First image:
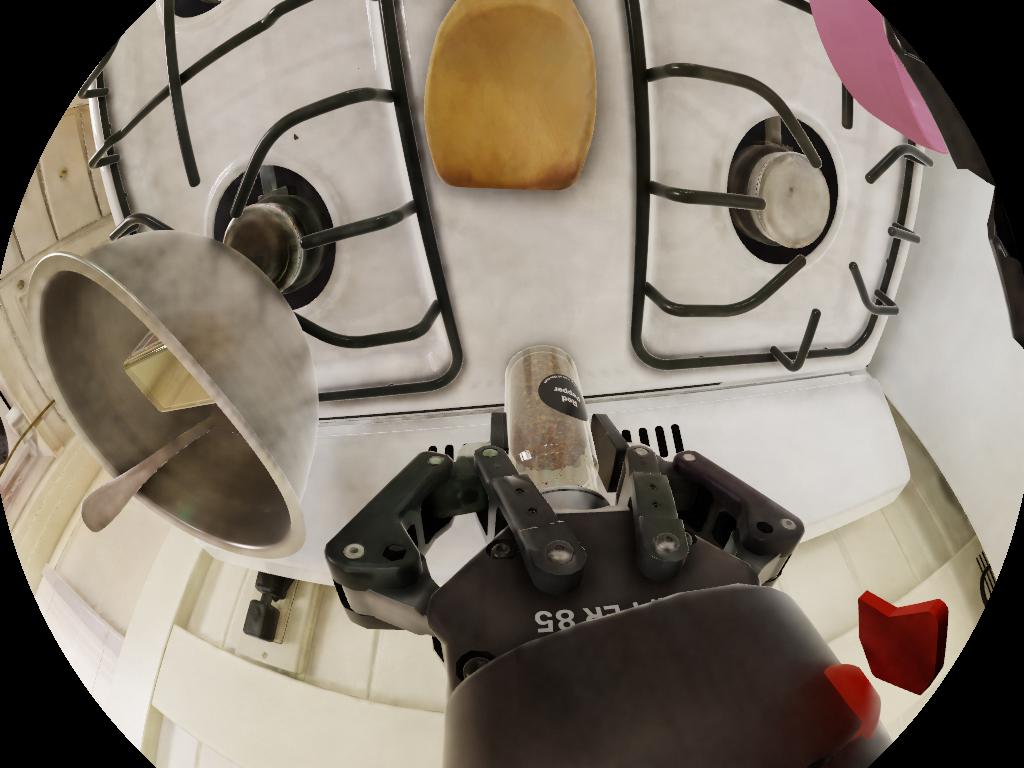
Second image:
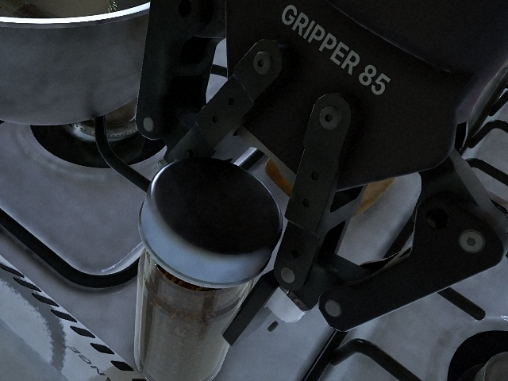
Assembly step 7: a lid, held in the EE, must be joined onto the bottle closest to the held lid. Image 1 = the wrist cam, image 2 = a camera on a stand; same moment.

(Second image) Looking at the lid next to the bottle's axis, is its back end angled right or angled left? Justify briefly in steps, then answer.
Leading end at [207, 230]
10 mm back along its center line: [215, 210]
If it were straight, that would be at [211, 212]
The difference has a component of 4.0 px right
At about 3.14 px/mm, that's 4.0 / 3.14 = 1.3 mm
Its back end leans asin(1.3 / 10) = 7° that way, so its leading end points left
Final answer: Right

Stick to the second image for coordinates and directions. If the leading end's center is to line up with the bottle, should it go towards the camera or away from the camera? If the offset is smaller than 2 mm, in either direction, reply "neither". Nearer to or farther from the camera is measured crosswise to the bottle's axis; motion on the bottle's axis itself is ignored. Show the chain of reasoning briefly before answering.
The second image: leading end at [207, 230], bottle at [202, 245]
The first image: leading end at [557, 523], bottle at [554, 504]
Let g be the gap along the axis, d the offset away from the second image's camera, and s the offset to the right in the second image
s ≈ 0.4 mm
In the second image it looks 5.1 mm out along the axis: 0.56 g + 0.83 d = 5.1
In the first image it looks 8.2 mm out along the axis: 0.85 g - 0.47 d - 0.24 s = 8.2
Solving: g = 9.6 mm, d = -0.3 mm
Final answer: neither

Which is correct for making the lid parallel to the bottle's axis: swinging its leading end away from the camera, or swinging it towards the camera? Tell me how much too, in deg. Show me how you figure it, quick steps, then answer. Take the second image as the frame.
Leading end at [207, 230]
10 mm back along its center line: [215, 210]
If it were straight, that would be at [211, 212]
The difference has a component of 2.9 px away from the camera
At about 2.46 px/mm, that's 2.9 / 2.46 = 1.2 mm
Its back end leans asin(1.2 / 10) = 7° that way, so its leading end points towards the camera
Final answer: Away, 7°
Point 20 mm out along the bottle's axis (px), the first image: [557, 546]
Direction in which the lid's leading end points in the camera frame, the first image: [-0.04, -0.48, 0.88]
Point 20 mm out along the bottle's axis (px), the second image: [210, 210]
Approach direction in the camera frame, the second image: [-0.20, 0.64, 0.75]
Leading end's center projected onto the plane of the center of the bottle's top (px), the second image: [203, 246]
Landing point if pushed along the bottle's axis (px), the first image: [555, 504]
